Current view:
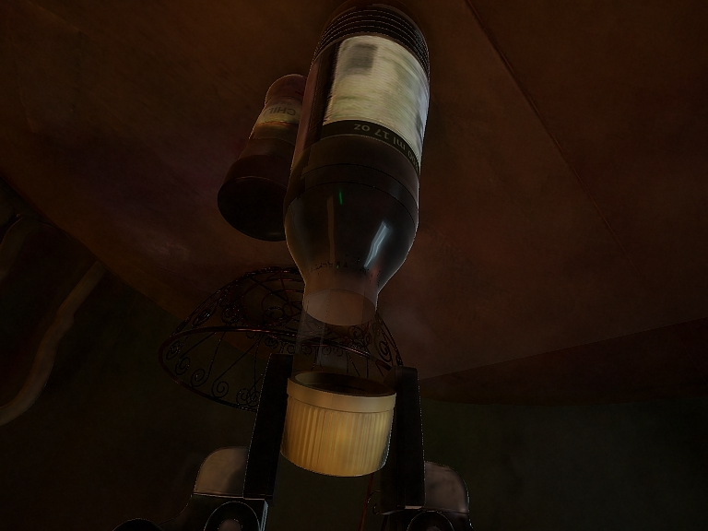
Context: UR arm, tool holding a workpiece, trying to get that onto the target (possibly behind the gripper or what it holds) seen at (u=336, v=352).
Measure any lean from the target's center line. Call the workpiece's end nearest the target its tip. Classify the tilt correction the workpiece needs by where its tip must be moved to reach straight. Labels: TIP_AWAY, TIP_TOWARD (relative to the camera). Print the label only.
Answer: TIP_AWAY
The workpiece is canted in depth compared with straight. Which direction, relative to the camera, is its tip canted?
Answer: Toward the camera
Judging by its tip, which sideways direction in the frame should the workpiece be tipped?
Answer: Left
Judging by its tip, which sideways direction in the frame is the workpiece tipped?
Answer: Right
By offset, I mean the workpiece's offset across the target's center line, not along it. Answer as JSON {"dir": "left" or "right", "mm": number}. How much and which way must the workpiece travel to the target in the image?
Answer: {"dir": "left", "mm": 2.6}
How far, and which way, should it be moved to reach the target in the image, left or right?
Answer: 2.6 mm left
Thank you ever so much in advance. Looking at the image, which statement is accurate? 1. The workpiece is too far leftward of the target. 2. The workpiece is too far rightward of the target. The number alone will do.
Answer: 2
